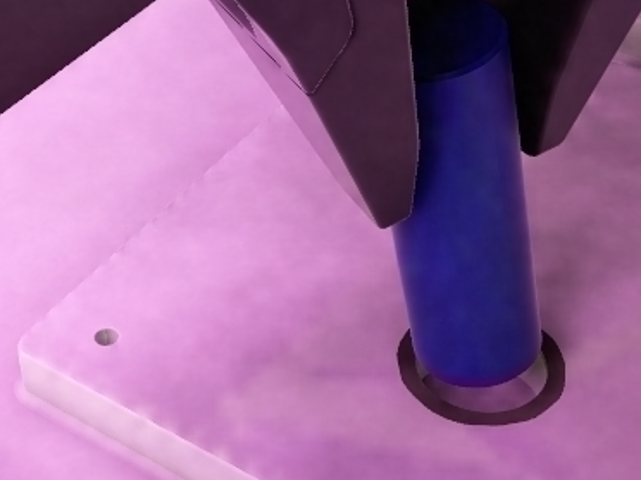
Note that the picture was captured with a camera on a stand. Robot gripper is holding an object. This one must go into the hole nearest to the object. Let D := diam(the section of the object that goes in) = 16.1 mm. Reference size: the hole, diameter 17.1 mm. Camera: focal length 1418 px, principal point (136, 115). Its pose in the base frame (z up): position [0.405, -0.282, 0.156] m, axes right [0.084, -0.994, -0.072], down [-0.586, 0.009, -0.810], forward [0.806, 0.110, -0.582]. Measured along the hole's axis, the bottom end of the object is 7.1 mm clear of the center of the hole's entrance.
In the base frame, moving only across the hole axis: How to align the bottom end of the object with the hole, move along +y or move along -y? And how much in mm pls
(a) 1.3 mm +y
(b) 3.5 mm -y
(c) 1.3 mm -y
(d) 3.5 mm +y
c
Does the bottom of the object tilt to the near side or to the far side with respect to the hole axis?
far side
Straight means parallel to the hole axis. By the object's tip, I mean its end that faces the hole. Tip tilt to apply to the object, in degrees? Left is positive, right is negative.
+9°
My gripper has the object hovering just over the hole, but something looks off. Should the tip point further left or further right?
Further left.
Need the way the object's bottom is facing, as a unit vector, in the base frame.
[0.05, -0.17, -0.98]
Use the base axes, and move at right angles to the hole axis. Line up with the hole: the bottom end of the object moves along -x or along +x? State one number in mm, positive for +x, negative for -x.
3.0
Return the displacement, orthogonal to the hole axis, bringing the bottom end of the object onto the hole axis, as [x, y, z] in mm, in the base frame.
[3.0, -1.3, 0.0]
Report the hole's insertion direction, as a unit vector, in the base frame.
[0.00, 0.00, -1.00]
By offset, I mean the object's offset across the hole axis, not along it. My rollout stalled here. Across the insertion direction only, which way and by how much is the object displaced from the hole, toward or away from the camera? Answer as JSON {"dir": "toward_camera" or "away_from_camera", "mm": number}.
{"dir": "toward_camera", "mm": 3.2}
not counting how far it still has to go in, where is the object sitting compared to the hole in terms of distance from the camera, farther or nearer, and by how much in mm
nearer, 3.2 mm
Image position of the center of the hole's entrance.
(480, 363)
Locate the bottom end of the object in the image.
(477, 341)
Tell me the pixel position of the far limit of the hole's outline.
(485, 319)
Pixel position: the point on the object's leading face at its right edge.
(542, 343)
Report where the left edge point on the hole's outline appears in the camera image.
(415, 355)
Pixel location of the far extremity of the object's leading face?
(480, 295)
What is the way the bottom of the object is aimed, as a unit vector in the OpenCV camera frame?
[0.24, 0.77, 0.59]
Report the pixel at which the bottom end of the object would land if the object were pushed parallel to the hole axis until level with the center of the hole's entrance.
(473, 380)
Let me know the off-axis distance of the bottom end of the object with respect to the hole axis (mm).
3.3 mm
